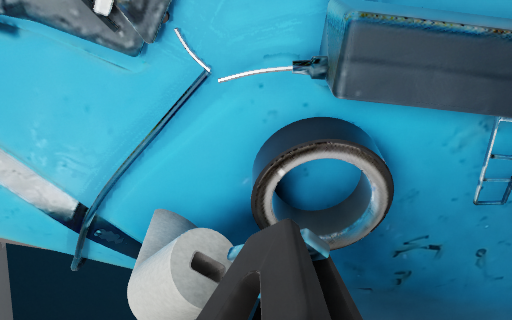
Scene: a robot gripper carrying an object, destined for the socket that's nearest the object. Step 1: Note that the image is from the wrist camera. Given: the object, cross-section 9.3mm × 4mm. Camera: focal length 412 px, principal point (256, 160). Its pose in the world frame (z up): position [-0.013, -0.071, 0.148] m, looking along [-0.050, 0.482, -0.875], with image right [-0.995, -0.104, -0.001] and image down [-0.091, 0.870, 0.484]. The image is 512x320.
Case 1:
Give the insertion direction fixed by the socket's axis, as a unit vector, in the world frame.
[0.51, 0.78, -0.37]
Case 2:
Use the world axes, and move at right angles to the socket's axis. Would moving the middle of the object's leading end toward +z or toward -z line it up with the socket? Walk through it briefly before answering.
Move toward the bottom of the picture ≈ -2.5 mm, along [-0.53, 0.62, 0.58]
Move further from the camera ≈ 0.4 mm, along [-0.68, 0.10, -0.73]
z: -2.5 × 0.58 + 0.4 × -0.73 = -1.7 mm
Answer: -z
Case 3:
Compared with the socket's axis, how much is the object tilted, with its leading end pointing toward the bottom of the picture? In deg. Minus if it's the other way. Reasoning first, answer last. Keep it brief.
Leading end at (238, 260)
20 mm back along its center line: (290, 249)
If it were straight, that would be at (283, 237)
The difference has a component of 13.9 px toward the bottom of the picture
At about 4.14 px/mm, that's 13.9 / 4.14 = 3.4 mm
Its rear end leans asin(3.4 / 20) = 10° that way, so its leading end points toward the top of the picture
Answer: -10
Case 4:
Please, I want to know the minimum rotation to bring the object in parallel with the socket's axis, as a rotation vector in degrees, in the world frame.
[6, 0, 8]
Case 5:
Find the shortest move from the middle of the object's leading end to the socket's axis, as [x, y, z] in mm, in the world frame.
[1.0, -1.5, -1.7]
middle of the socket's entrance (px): (208, 267)
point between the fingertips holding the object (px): (286, 239)
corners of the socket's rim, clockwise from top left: (195, 250), (225, 266), (220, 284), (189, 267)
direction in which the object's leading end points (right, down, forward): [-0.66, 0.30, 0.68]
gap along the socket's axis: 15.5 mm
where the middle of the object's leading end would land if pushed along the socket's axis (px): (210, 275)
